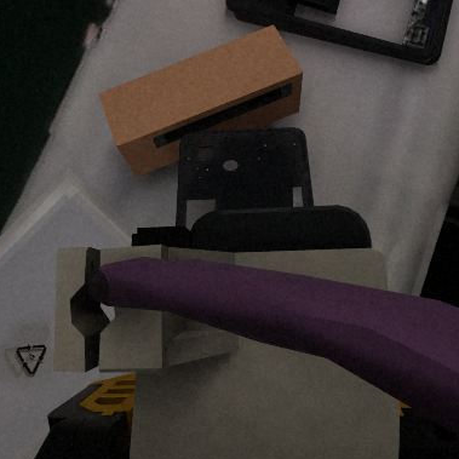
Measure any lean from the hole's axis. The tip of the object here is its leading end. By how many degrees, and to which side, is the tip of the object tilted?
20° to the right
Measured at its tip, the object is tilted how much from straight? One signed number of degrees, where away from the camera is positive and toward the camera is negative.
+8°
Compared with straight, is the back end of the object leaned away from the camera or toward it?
Toward the camera
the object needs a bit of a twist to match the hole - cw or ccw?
ccw
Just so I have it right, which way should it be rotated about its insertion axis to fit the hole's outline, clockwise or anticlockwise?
Anticlockwise
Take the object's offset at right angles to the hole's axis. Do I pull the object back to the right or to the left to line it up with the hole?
left
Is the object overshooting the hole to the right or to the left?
right
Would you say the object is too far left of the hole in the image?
No
